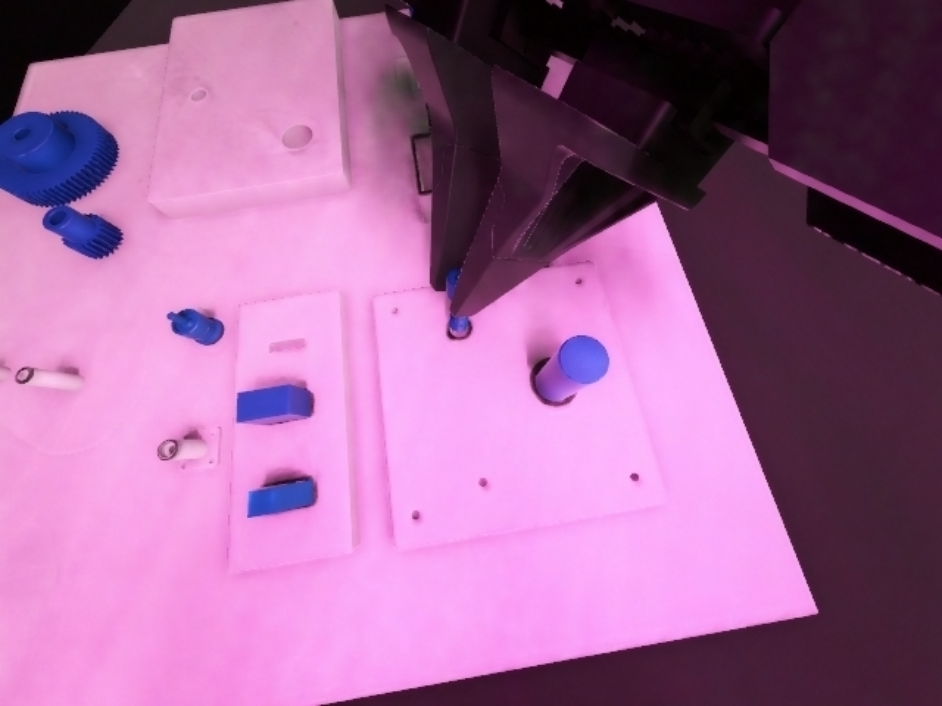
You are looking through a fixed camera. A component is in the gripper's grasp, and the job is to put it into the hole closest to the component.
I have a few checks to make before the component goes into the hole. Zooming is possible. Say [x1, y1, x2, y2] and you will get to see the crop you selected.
[380, 240, 530, 390]
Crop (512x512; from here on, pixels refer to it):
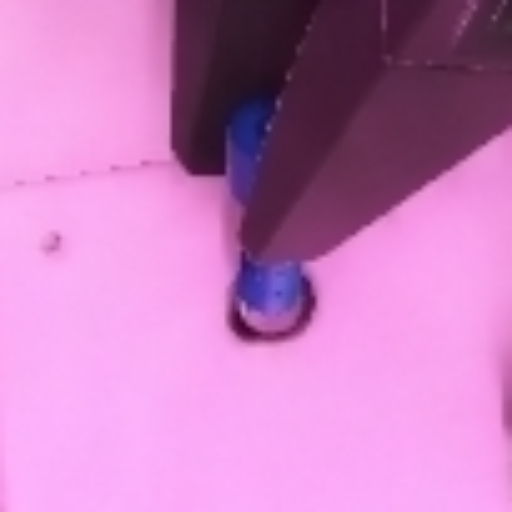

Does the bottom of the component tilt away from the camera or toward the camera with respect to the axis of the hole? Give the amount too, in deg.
Unclear from this view: probably between 39° toward and 2° toward. I'd look again from closer, or from another side.

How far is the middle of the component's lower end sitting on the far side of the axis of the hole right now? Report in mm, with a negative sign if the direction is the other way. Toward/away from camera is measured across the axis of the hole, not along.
-1

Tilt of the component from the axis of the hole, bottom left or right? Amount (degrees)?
Can't tell exactly from this view: probably between 20° left and 15° right. A closer look or another angle would help.
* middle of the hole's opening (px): [271, 302]
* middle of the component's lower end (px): [268, 293]
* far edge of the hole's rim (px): [265, 272]
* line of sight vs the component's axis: 41°
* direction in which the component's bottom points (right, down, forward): [-0.10, 0.58, 0.81]
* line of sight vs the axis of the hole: 21°
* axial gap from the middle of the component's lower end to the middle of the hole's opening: 5 mm
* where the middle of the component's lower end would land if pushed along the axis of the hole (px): [270, 306]
